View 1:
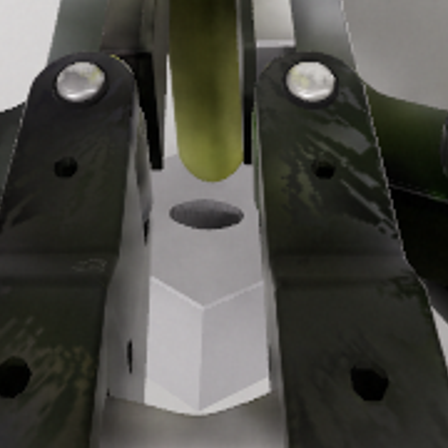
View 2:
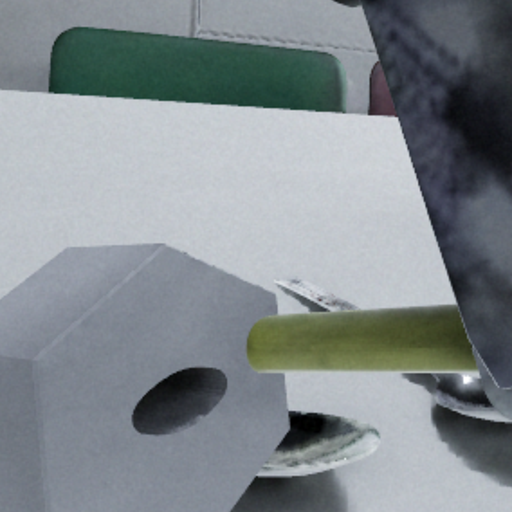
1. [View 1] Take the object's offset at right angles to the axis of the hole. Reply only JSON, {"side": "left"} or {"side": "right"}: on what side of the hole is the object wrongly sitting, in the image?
{"side": "right"}

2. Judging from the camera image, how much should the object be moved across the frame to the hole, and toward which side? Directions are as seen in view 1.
1 mm toward the left

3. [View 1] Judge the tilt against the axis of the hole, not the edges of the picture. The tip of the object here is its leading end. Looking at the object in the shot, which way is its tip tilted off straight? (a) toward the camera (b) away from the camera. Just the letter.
b

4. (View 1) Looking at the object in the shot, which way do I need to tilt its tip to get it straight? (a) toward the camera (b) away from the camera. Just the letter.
a

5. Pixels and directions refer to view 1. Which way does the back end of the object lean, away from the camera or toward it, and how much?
Toward the camera, 3 degrees.

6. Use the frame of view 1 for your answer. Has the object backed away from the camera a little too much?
No

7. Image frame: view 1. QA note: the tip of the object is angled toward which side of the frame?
Right

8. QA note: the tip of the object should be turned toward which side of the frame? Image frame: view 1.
Left
